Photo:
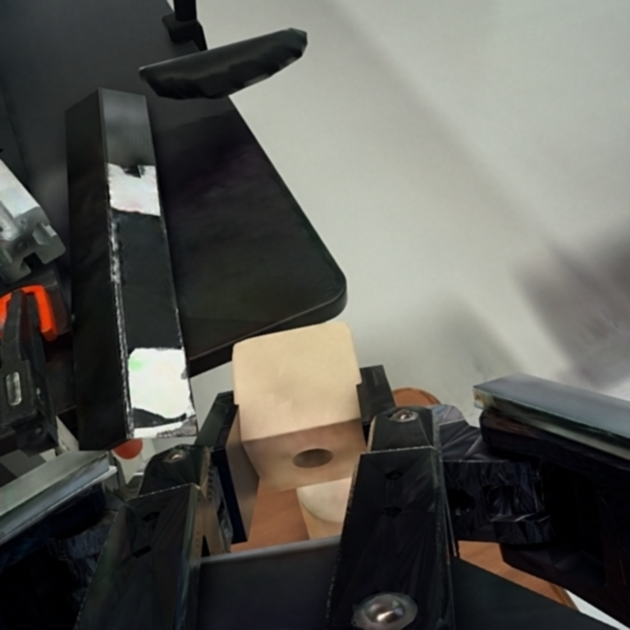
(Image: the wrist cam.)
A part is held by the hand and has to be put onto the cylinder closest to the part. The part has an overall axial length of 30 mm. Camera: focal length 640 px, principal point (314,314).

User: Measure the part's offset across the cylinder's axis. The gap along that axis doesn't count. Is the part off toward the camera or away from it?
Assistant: toward
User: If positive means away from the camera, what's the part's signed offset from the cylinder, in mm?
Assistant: -5 mm
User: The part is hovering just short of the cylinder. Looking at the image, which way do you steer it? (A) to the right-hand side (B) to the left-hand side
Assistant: A
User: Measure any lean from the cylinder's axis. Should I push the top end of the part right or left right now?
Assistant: Right
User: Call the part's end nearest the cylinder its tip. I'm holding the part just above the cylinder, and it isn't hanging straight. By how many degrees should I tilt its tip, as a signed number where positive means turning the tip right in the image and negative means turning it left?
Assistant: -4.0°
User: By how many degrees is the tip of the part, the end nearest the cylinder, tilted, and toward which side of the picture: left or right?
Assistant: 4.0° to the right
